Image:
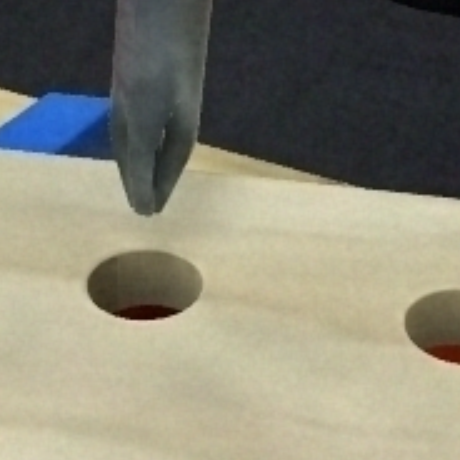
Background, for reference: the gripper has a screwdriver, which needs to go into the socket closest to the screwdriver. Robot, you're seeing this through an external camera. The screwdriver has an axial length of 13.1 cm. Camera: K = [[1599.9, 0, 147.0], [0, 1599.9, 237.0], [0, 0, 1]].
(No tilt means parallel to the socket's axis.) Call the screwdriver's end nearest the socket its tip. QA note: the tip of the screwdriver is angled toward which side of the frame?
Left
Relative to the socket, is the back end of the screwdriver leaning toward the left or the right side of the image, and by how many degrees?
Toward the right side, 5 degrees
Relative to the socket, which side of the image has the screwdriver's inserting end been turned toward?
Left
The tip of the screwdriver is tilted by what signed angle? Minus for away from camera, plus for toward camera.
-8°
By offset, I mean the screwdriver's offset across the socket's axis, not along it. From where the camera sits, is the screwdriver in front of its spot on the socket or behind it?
in front
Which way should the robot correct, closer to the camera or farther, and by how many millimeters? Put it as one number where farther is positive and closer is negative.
+3 mm
